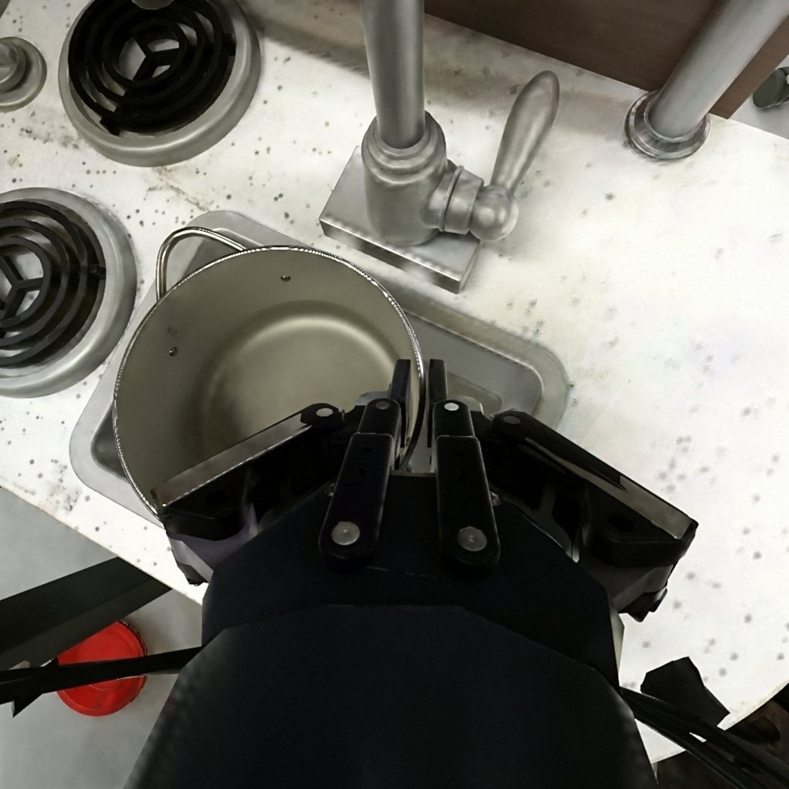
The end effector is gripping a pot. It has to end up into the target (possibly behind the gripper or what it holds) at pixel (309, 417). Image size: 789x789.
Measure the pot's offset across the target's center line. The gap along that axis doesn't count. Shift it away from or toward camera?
Away
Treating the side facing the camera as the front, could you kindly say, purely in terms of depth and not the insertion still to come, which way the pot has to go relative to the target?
Toward the back
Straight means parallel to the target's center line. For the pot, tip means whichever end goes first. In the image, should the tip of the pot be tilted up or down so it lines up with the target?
up
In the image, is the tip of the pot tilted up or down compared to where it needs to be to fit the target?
down
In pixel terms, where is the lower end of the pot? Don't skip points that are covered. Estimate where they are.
[307, 411]
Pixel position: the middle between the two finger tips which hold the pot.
[418, 381]
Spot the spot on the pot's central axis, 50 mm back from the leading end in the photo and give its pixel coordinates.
[275, 394]
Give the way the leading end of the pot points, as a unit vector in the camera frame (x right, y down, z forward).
[0.07, 0.19, 0.98]
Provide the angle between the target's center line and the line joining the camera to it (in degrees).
17°
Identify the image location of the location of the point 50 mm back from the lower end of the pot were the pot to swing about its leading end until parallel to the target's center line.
[274, 403]
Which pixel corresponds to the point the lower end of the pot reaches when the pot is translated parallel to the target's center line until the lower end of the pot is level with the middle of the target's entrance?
[311, 412]
